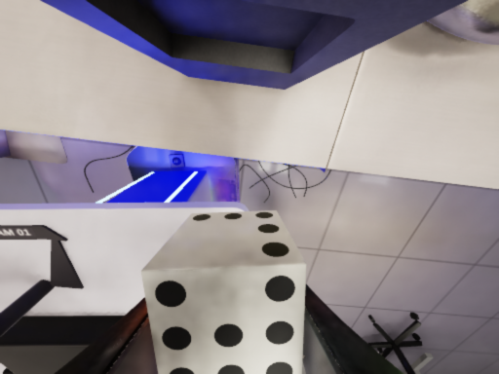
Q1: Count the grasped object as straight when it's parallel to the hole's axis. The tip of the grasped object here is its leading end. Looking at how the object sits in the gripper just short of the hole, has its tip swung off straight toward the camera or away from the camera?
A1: Its tip has swung 14° away from the camera.
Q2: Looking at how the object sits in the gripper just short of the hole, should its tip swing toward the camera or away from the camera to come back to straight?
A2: Its tip should swing 14° toward the camera.
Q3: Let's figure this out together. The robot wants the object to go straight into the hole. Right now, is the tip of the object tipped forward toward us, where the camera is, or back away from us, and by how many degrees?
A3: Back away from us, 14 degrees.
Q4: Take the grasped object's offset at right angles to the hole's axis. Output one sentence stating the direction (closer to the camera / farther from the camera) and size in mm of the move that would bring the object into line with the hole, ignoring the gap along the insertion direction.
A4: Move it 9.5 mm farther from the camera.
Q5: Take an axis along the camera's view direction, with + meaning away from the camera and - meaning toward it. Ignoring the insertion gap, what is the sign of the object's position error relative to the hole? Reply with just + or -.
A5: -
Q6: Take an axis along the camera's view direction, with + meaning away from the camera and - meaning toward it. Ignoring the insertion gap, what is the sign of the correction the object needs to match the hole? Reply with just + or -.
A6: +
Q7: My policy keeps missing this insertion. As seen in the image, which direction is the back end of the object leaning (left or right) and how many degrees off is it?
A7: Right, 7 degrees
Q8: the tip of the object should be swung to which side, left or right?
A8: right
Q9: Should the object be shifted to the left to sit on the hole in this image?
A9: Yes
